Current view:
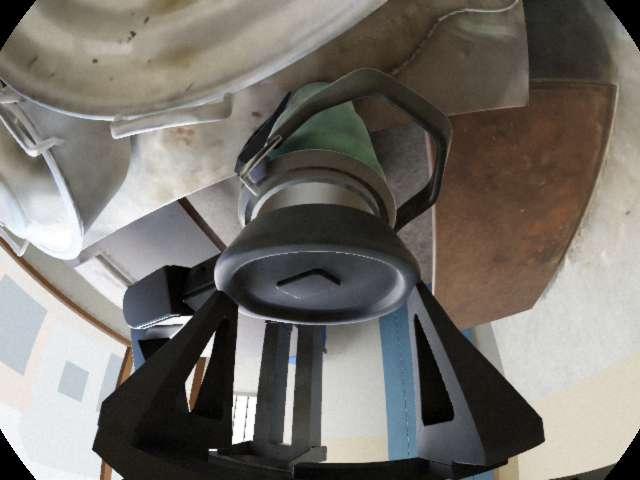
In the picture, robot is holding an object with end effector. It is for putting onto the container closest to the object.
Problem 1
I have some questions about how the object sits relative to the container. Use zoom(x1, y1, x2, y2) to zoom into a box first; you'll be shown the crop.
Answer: zoom(200, 40, 460, 300)
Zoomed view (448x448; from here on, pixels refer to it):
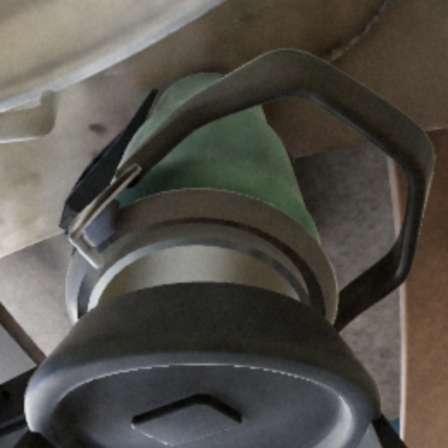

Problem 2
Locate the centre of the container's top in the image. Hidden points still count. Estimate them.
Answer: (199, 334)

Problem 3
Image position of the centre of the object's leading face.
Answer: (197, 377)

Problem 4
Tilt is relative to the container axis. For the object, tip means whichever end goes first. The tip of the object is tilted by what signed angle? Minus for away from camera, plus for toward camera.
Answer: +9°

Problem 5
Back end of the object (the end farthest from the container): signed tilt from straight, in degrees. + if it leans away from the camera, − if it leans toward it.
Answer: 9°

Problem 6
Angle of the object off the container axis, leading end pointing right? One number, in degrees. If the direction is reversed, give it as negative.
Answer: -1

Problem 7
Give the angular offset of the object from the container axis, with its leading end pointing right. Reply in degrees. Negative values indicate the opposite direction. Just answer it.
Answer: -1

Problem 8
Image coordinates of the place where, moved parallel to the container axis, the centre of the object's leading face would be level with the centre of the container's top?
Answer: (199, 325)

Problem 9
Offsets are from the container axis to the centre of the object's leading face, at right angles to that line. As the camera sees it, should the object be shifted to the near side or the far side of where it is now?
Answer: the far side

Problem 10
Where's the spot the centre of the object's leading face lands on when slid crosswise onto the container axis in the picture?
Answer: (197, 385)

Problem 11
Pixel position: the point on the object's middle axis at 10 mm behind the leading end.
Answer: (196, 411)

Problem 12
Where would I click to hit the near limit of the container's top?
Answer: (204, 236)

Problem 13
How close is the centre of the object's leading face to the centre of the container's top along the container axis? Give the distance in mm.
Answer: 20 mm
